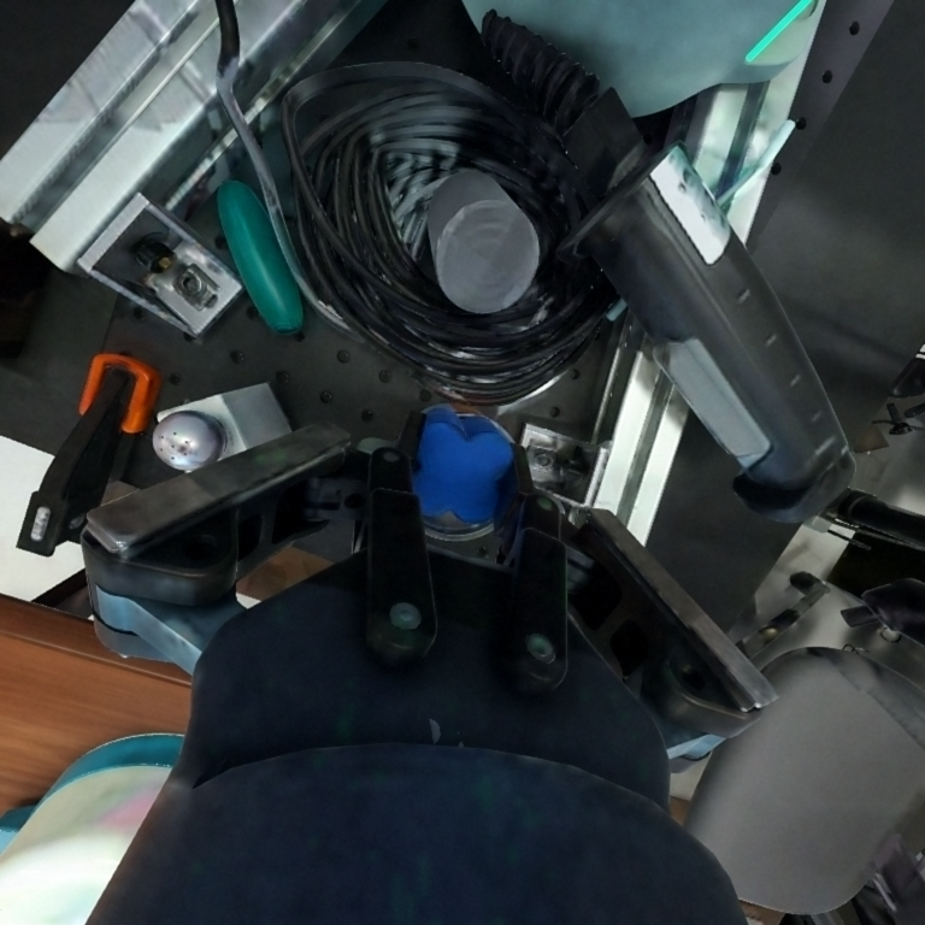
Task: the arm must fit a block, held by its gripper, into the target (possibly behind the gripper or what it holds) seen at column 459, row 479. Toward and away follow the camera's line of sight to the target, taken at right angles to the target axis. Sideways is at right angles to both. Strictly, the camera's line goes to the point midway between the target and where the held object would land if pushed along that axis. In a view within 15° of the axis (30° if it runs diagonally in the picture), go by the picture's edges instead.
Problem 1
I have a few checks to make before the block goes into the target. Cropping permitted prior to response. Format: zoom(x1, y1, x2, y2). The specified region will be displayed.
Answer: zoom(300, 270, 620, 590)
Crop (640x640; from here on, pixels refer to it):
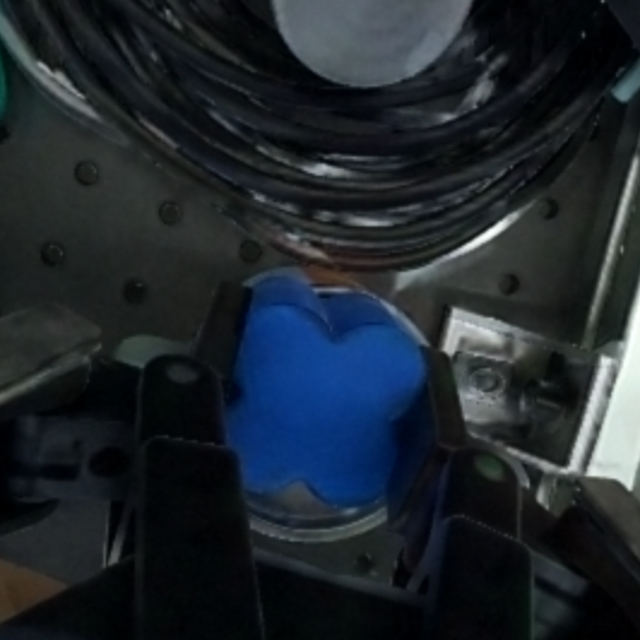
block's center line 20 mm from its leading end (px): [312, 382]
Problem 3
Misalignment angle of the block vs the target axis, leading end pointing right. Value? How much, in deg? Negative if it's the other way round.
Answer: 3.0
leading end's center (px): [308, 360]
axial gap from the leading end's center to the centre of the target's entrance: 2.1 mm
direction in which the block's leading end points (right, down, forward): [-0.06, -0.26, 0.96]
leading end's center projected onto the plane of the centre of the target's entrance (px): [307, 358]
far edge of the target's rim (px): [359, 519]
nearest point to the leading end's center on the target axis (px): [318, 420]
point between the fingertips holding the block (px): [321, 354]
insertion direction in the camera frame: [-0.12, -0.24, 0.96]
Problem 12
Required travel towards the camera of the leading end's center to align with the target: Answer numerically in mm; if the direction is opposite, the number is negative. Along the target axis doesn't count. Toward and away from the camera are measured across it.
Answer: -14.6
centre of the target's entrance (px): [318, 418]
